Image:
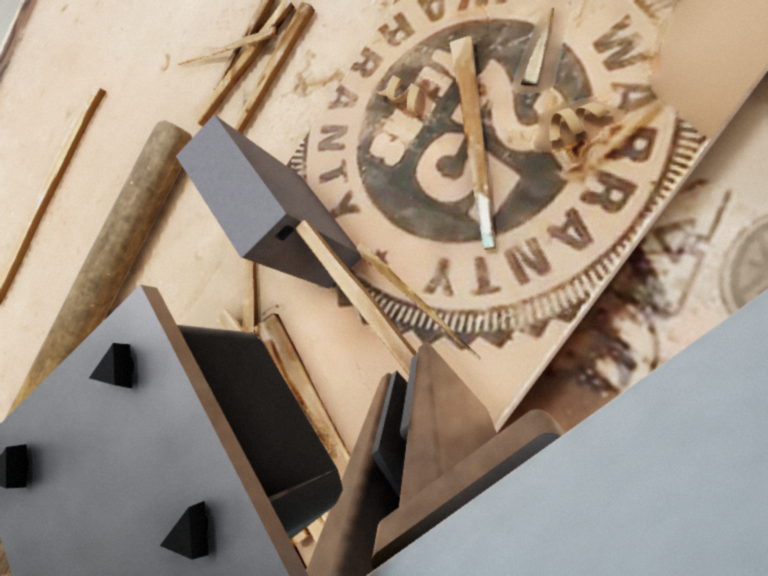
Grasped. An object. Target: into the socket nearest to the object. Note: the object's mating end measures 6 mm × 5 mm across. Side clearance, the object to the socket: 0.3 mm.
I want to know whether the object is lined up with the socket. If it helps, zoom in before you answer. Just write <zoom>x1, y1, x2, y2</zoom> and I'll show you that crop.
<zoom>260, 160, 380, 280</zoom>
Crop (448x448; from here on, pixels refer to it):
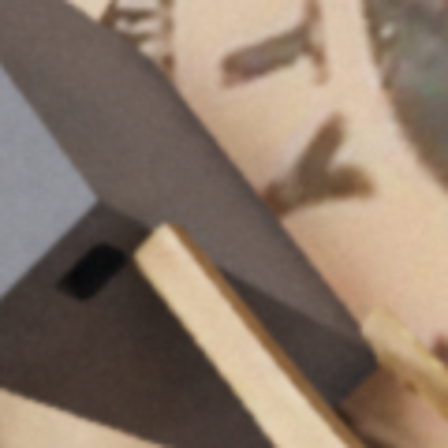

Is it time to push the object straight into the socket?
Not yet. Tilt the object's tail end 2 degrees to the left and 12 degrees nearer to the camera, pivoting on its leading end. Roll it 9 degrees clockwise, as seen from its tail end. Move the object 6.7 mm to the left and 1.2 mm further from the camera. Then slide it straight in.

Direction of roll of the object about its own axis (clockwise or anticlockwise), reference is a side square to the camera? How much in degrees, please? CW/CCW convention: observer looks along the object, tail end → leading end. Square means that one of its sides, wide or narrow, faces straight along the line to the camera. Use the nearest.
23 degrees anticlockwise

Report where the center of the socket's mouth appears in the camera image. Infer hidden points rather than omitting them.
[92, 272]

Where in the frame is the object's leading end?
[158, 242]

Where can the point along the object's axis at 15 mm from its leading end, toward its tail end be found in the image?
[253, 362]

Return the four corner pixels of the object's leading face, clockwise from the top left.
[162, 223], [186, 226], [154, 261], [128, 259]

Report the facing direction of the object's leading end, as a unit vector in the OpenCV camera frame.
[-0.62, -0.76, 0.19]

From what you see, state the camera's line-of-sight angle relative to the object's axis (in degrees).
67

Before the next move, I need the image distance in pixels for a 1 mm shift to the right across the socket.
10.6

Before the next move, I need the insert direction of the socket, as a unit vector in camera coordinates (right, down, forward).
[-0.57, -0.73, 0.38]

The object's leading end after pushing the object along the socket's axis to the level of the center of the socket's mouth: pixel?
[146, 226]
